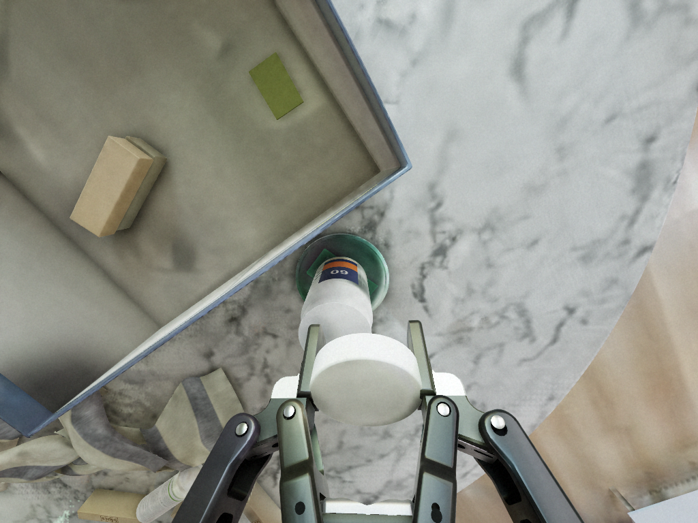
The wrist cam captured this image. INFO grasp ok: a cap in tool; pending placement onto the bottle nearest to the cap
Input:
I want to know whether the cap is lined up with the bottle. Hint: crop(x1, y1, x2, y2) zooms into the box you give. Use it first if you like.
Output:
crop(210, 240, 460, 490)
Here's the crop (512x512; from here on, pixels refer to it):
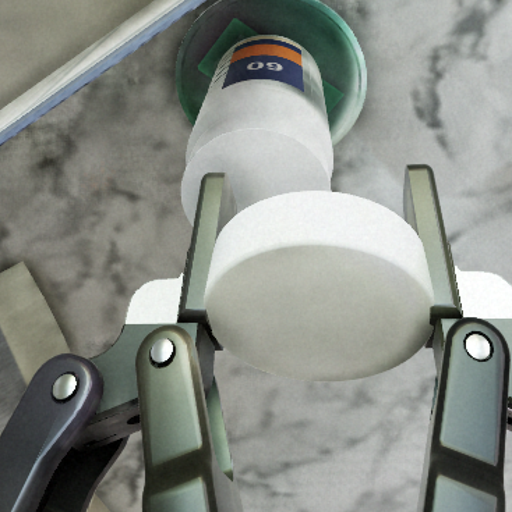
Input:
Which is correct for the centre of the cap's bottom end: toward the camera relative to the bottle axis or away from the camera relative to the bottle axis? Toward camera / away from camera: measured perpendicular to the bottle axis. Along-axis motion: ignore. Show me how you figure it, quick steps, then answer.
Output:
Leading end at (318, 267), bottle at (255, 196)
Gap along the axis ≈ 30.5 mm
Pushed straight on, it lands at (312, 194)
Its miss has a component of 2.8 px toward the camera
Scale that way ≈ 3.02 px/mm
Offset = 2.8 / 3.02 = 0.9 mm
So: toward
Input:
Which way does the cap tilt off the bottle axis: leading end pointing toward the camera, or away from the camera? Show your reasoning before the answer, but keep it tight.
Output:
Leading end at (318, 267)
10 mm back along its center line: (318, 306)
If it were straight, that would be at (320, 299)
The difference has a component of 8.6 px away from the camera
At about 3.75 px/mm, that's 8.6 / 3.75 = 2.3 mm
Its rear end leans asin(2.3 / 10) = 13° that way, so its leading end points toward the camera
So: toward
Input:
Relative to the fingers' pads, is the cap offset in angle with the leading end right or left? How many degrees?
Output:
0 deg
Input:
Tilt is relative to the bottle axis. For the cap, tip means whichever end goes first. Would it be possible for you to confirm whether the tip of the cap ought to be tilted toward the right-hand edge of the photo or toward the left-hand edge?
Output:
It ought to be tilted toward the left-hand edge.
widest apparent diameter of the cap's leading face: 213 px
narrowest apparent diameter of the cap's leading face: 139 px
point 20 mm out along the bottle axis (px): (251, 240)
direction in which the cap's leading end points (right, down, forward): [0.06, -0.50, 0.86]
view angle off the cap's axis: 53 deg
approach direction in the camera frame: [0.01, -0.29, 0.96]
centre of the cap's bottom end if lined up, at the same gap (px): (248, 269)
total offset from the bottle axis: 16.5 mm
